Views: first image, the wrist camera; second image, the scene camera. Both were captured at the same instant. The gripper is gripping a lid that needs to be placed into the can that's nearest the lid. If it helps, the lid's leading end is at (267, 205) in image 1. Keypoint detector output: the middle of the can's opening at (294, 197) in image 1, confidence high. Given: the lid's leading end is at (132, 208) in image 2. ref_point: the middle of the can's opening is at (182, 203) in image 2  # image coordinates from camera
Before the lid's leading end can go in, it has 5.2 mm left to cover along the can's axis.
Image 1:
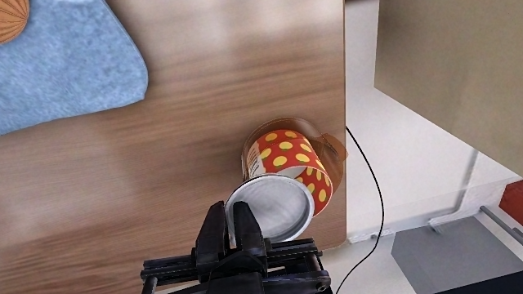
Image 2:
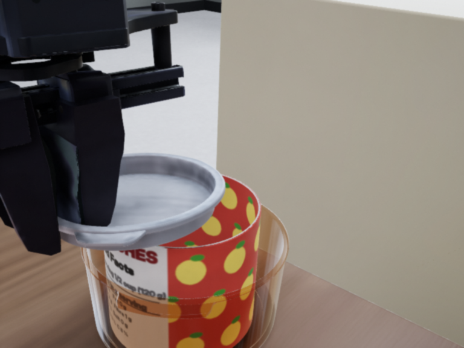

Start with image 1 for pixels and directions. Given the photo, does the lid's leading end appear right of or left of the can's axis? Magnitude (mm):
left, 21 mm
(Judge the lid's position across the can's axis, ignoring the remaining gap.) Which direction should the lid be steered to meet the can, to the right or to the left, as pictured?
It should be steered to the right.
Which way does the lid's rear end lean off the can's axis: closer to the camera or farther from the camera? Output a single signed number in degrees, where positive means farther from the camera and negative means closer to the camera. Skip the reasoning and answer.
-5
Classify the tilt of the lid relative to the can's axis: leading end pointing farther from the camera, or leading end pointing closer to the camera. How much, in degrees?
farther, 5°
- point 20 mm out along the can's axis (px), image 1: (301, 217)
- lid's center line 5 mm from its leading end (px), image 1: (268, 210)
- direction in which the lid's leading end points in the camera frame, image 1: [-0.15, -0.46, 0.87]
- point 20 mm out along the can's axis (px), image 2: (182, 156)
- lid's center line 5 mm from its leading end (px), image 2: (131, 195)
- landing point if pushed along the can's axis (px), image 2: (133, 220)
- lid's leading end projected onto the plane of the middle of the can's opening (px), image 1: (266, 200)
